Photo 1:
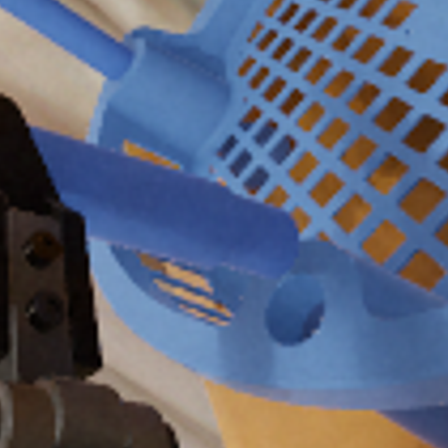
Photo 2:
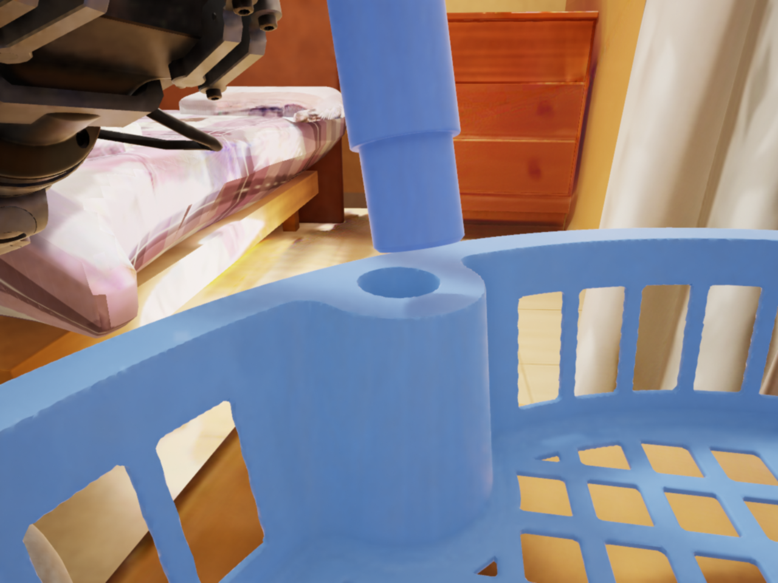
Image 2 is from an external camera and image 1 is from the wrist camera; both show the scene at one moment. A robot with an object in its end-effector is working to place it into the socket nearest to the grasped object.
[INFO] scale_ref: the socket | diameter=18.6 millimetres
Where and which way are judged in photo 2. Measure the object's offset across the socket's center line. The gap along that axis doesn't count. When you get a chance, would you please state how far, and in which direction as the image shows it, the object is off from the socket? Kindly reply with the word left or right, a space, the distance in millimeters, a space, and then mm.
right 4.2 mm
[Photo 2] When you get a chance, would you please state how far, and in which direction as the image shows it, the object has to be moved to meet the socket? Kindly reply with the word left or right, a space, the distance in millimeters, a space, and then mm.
left 4.2 mm
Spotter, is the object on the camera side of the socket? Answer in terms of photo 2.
Yes
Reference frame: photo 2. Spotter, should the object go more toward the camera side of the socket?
No
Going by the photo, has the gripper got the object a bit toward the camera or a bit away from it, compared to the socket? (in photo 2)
A bit toward the camera, 11.1 mm.
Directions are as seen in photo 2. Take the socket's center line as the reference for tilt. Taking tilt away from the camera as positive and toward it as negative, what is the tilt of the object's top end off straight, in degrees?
+13°
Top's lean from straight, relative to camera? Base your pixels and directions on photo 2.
13° away from the camera.
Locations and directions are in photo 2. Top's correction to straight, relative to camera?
13° toward the camera.
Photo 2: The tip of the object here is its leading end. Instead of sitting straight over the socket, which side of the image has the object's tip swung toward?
Right
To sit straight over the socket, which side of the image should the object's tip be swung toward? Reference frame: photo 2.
Left
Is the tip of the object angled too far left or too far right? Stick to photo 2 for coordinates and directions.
Too far right
